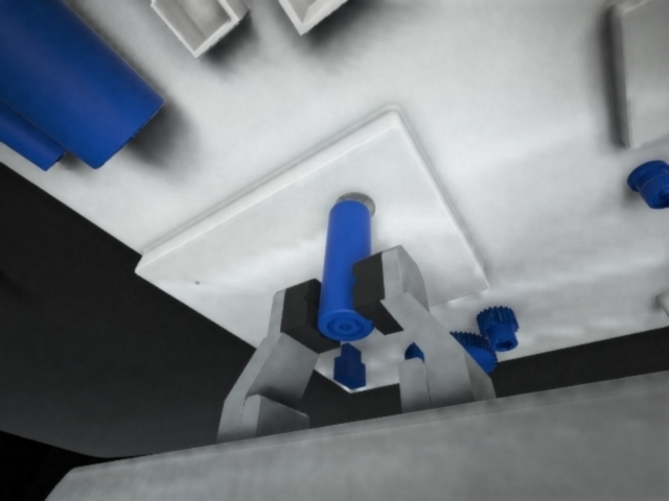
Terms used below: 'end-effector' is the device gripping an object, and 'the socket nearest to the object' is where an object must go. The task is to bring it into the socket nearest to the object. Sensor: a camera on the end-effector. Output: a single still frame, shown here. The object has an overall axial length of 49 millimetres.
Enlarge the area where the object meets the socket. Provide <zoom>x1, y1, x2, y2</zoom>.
<zoom>200, 130, 470, 400</zoom>
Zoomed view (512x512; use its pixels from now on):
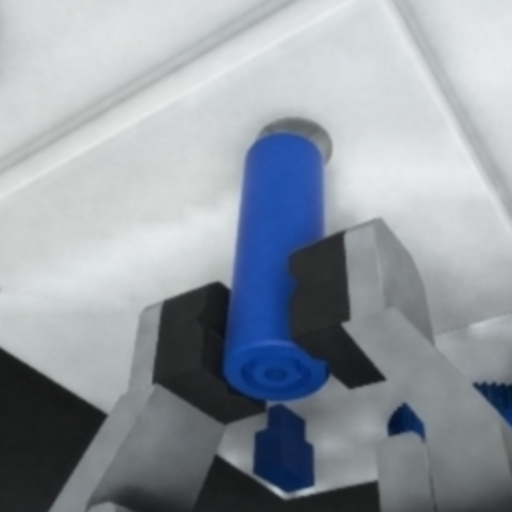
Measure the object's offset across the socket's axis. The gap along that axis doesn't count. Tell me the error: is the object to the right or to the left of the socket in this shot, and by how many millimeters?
To the left, 2 millimeters
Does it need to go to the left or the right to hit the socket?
right
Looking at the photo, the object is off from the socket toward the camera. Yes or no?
Yes
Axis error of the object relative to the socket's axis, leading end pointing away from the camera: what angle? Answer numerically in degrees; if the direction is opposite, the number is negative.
2
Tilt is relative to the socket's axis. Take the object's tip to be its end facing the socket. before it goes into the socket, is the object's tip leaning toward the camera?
no
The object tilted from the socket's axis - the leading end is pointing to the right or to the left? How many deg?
1 degree right
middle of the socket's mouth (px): [293, 149]
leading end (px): [283, 163]
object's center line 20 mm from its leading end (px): [281, 234]
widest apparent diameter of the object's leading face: 79 px
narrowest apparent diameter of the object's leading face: 62 px
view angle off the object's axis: 40 degrees
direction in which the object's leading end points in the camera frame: [0.06, -0.71, 0.70]
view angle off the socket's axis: 40 degrees
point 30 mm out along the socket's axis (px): [292, 254]
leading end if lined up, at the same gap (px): [292, 179]
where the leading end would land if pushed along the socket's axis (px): [284, 134]
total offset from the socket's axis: 4 mm
